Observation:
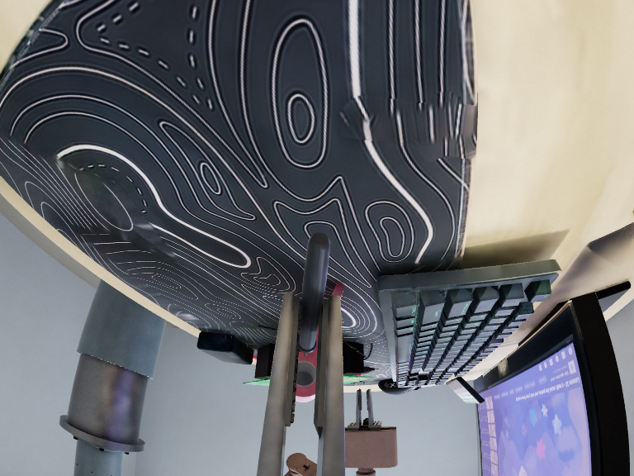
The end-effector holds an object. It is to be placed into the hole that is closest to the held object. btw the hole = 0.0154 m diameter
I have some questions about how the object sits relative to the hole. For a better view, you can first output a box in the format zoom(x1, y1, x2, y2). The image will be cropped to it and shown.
zoom(250, 300, 350, 400)
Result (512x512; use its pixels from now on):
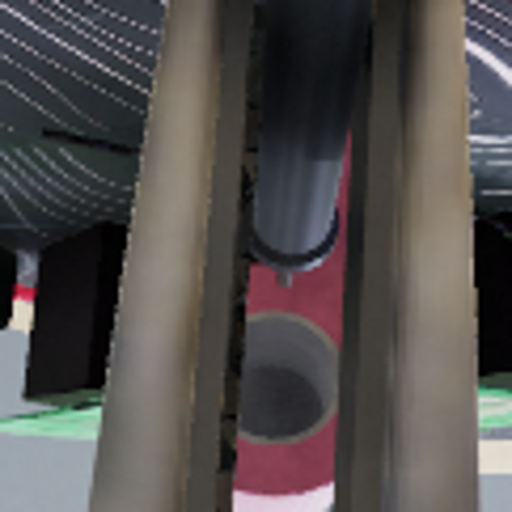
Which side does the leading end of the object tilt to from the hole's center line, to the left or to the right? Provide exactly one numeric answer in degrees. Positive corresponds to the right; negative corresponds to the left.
-1.0
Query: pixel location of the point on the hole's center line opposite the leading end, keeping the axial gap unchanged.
(275, 355)
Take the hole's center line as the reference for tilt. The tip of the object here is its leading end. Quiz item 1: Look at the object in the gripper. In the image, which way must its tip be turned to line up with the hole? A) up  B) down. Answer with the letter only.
A
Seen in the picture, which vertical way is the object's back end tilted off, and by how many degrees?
Up, 6.8°
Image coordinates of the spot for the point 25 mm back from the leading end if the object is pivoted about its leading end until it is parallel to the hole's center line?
(288, 231)
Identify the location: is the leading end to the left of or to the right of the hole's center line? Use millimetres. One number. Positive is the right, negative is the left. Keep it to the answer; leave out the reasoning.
1
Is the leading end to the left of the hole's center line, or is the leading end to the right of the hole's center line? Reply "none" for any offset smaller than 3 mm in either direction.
none
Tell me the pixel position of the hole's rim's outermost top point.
(274, 317)
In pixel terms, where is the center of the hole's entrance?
(273, 377)
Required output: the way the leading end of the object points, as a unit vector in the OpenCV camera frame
[-0.07, 0.68, 0.73]
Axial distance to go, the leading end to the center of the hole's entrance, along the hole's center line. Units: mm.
Hard to tell when looking along the axis: about 4 to 23 mm. A look from the side would help.
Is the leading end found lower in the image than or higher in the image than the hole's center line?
higher
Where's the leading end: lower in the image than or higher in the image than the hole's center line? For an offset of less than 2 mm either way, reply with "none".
higher
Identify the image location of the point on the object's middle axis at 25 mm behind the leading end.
(293, 203)
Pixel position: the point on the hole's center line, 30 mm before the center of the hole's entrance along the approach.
(277, 332)
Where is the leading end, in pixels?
(283, 286)
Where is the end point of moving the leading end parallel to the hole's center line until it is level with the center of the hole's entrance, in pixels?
(281, 314)
